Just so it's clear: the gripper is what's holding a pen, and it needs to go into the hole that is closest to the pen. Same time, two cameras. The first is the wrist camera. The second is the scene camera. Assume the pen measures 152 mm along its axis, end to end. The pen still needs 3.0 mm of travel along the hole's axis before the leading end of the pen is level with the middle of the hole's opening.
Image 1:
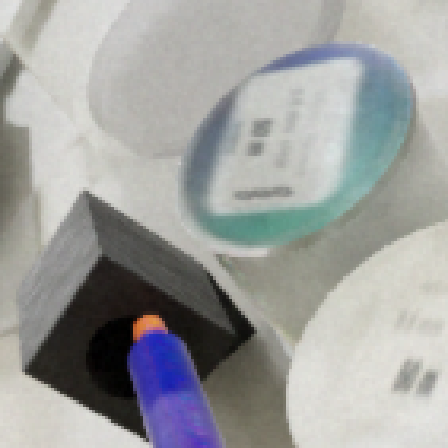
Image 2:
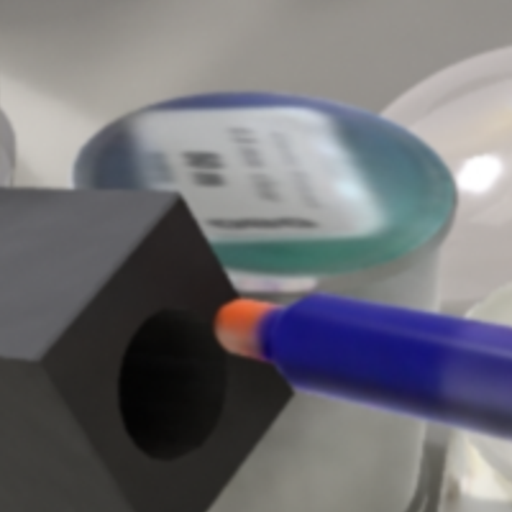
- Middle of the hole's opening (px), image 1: (130,358)
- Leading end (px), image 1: (148,325)
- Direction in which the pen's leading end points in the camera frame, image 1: [-0.16, -0.55, 0.82]
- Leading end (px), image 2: (227,323)
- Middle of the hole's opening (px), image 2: (174,383)
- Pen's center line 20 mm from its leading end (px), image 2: (377,355)
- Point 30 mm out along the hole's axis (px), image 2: (403,409)
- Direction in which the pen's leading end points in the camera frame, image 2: [-0.73, -0.07, 0.68]
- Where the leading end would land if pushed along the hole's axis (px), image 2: (206,321)
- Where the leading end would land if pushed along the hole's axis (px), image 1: (146,319)
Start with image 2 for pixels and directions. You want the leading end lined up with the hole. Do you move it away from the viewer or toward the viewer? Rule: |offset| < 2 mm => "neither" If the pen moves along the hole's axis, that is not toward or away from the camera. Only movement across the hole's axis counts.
Toward
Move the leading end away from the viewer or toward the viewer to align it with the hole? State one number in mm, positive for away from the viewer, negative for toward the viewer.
-3.8
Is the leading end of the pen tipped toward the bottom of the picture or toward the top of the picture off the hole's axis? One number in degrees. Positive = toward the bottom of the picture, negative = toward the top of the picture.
-5
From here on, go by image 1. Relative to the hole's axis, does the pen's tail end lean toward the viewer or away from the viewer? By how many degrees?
5 degrees away
